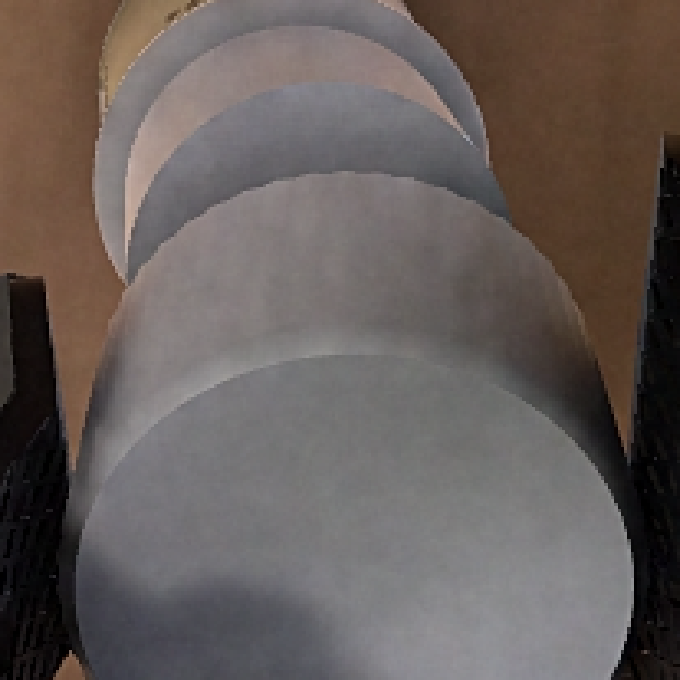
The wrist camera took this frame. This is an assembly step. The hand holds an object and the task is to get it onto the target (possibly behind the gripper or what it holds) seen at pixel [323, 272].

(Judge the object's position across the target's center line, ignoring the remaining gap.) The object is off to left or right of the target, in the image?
Left

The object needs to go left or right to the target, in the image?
Right

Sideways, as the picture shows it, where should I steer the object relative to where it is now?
Further right

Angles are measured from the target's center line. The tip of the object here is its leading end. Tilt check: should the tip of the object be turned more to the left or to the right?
left

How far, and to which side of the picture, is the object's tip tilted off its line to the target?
7° to the right

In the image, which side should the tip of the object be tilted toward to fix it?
Left

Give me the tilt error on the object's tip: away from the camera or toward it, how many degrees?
Toward the camera, 5°

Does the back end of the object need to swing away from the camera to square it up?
No

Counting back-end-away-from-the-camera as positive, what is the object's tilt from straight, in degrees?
5 degrees

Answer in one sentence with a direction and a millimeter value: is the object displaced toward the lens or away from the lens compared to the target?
It is displaced 4 mm away from the lens.
